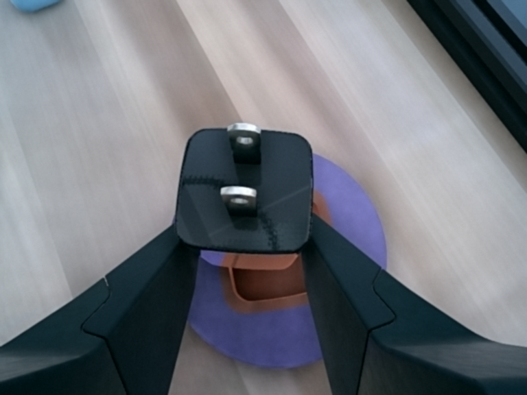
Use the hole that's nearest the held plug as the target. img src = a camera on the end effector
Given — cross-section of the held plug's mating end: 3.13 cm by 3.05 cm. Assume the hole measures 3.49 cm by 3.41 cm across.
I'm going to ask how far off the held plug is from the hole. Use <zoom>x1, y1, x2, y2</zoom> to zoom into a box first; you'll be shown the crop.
<zoom>70, 60, 360, 350</zoom>
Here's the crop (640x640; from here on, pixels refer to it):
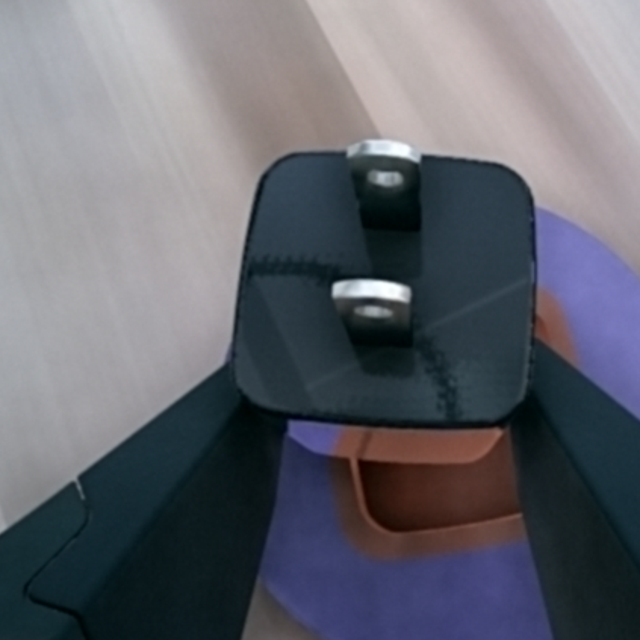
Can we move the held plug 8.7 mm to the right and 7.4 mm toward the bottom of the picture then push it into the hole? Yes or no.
No. Roll the held plug 13 degrees anticlockwise, as seen from its rear end. Then make that move, and push it straight in.
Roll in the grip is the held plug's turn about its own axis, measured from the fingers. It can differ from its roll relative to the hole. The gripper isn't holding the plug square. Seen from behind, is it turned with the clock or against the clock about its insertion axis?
It's turned with the clock.
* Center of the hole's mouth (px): [456, 413]
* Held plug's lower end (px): [400, 361]
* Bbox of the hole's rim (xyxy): [332, 294, 588, 545]
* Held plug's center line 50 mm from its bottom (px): [380, 236]
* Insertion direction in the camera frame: [0.00, 0.27, 0.96]
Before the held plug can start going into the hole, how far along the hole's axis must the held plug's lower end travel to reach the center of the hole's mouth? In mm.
Unclear from nearly end-on: probably 3 to 15 mm. A side view would settle it.
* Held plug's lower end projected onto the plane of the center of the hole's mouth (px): [401, 367]
